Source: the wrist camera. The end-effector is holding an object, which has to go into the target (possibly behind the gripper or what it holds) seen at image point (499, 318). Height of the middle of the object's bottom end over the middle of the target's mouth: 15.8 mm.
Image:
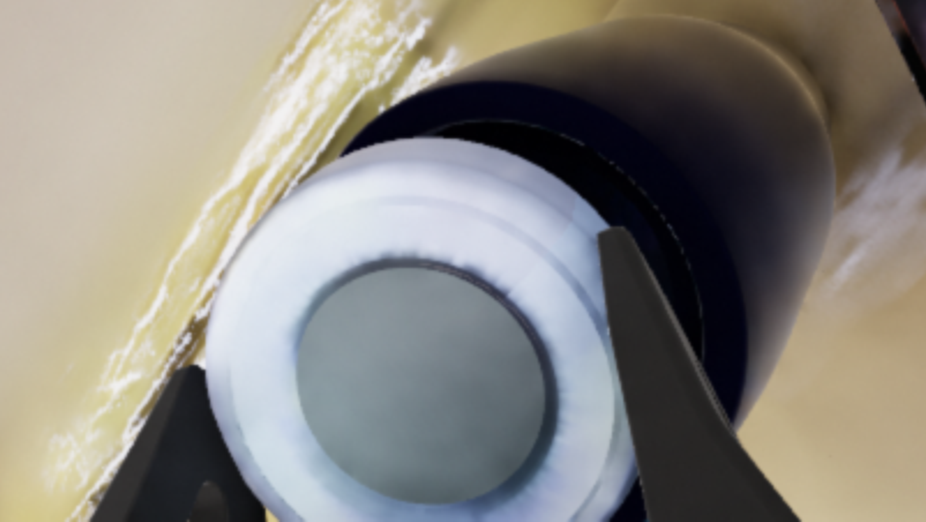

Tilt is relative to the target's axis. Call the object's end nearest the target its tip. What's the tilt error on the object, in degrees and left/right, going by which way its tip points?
14.0° left

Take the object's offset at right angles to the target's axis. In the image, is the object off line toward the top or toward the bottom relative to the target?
Toward the top

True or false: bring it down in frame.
True

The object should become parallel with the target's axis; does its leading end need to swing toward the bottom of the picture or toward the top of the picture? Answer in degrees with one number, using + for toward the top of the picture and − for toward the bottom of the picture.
-2.3

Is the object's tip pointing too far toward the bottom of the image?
No

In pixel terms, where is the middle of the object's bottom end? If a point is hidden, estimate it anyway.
(438, 342)

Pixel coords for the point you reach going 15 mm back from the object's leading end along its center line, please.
(416, 391)

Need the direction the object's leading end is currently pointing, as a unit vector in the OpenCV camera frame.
[0.21, -0.19, 0.96]

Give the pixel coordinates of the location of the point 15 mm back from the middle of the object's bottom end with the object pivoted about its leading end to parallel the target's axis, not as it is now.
(389, 382)

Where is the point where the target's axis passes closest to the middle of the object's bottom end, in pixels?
(457, 354)

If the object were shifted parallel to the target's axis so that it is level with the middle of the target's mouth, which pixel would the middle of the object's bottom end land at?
(481, 308)
